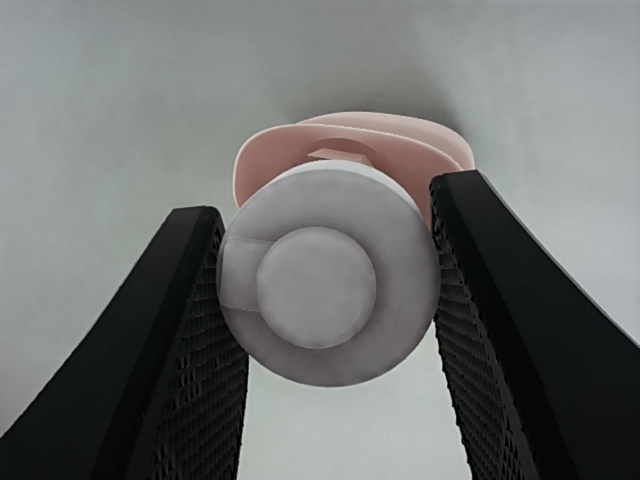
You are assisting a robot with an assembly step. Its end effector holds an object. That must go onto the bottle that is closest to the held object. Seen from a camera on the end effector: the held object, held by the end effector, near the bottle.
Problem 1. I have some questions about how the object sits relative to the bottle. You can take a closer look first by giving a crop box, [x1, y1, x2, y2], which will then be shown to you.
[180, 70, 490, 380]
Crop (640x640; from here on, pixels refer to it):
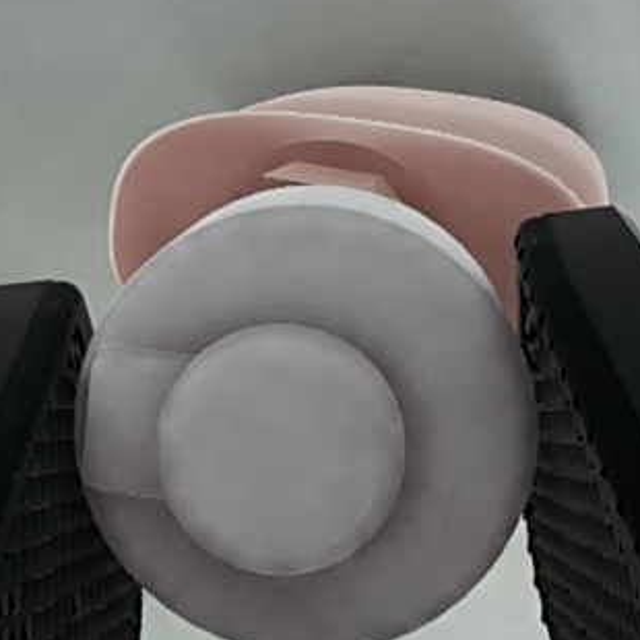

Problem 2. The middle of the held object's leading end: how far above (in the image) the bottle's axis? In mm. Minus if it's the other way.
-1.4

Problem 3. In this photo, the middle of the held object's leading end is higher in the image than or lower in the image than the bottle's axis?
Lower

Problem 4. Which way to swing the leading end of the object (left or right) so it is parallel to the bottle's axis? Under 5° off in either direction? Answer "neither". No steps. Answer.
Right

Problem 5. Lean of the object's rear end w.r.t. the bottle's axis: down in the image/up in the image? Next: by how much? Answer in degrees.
1° up

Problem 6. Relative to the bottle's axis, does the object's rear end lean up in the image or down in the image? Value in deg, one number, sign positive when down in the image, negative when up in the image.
-1

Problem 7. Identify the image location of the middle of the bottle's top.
[292, 300]

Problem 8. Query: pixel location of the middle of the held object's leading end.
[317, 381]

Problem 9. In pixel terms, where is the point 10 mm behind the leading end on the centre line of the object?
[307, 421]

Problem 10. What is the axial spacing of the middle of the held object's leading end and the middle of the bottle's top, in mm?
19.9

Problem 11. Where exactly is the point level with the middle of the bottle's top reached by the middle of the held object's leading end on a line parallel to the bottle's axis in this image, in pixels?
[365, 320]

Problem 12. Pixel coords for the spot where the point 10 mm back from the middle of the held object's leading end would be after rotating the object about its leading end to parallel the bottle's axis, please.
[284, 424]
